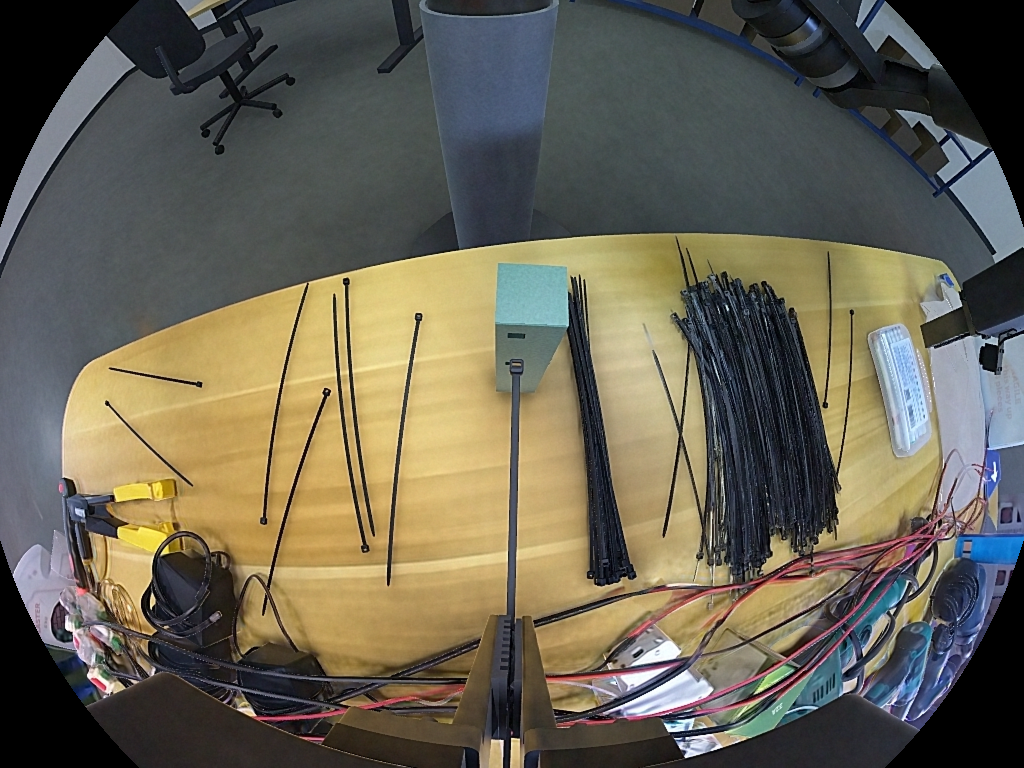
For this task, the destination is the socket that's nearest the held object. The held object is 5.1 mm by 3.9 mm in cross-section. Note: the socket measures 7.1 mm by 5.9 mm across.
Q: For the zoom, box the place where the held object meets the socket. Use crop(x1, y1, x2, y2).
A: crop(460, 280, 590, 410)
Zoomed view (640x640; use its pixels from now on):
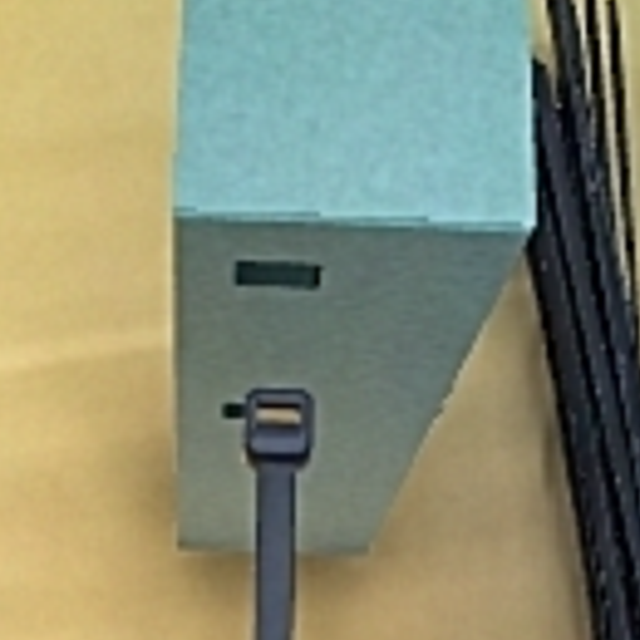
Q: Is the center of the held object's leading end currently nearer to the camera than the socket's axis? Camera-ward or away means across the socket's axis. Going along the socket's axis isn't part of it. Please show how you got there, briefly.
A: Leading end at (278, 396), socket at (277, 275)
Gap along the axis ≈ 12.2 mm
Pushed straight in, it lands at (282, 244)
Its miss has a component of 30.9 px nearer to the camera
Scale that way ≈ 4.44 px/mm
Offset = 30.9 / 4.44 = 7.0 mm
Answer: yes
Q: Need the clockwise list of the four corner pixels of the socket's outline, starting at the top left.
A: (234, 260), (323, 264), (318, 289), (231, 285)
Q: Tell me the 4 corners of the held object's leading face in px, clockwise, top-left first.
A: (244, 385), (313, 387), (311, 406), (243, 404)
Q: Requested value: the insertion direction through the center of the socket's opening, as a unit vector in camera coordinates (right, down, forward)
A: [0.03, -0.98, 0.22]
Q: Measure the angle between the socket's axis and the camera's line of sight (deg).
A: 70
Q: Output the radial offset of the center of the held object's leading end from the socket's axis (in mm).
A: 7.0
